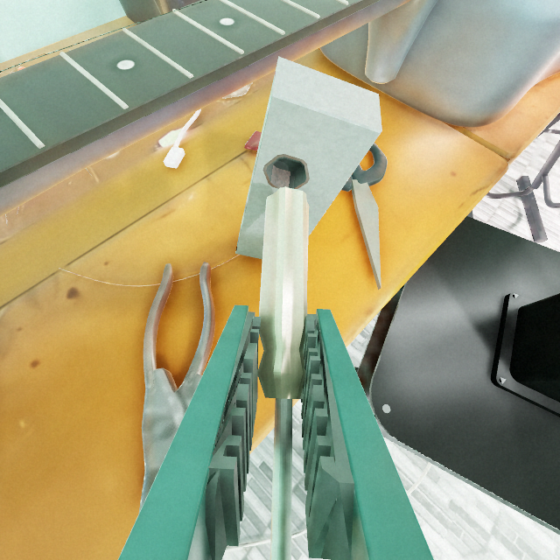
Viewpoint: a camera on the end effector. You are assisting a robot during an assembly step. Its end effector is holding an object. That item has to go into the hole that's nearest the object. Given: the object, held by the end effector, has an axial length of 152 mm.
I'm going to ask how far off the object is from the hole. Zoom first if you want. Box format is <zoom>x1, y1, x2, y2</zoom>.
<zoom>160, 10, 500, 350</zoom>
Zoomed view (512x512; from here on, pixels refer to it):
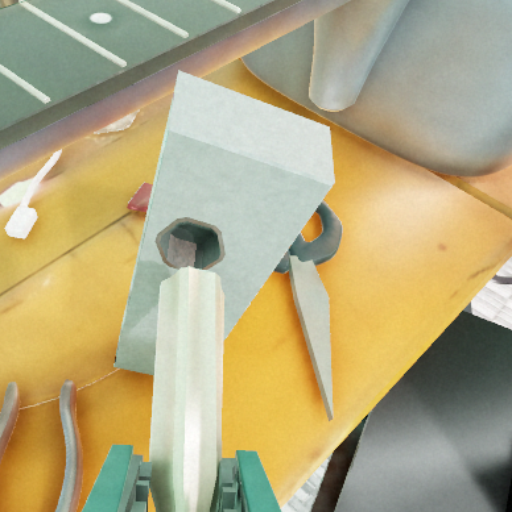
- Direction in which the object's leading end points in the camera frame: [0.03, -0.91, 0.41]
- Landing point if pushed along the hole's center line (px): x=198, y=225
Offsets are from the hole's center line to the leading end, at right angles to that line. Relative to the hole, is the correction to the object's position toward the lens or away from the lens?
Away from the lens
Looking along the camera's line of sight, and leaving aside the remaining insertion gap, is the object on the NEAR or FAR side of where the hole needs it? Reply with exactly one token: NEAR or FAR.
NEAR
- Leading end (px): x=193, y=281
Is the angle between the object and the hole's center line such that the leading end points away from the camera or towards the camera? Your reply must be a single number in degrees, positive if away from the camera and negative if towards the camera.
1
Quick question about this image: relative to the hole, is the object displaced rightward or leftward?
It's displaced rightward.
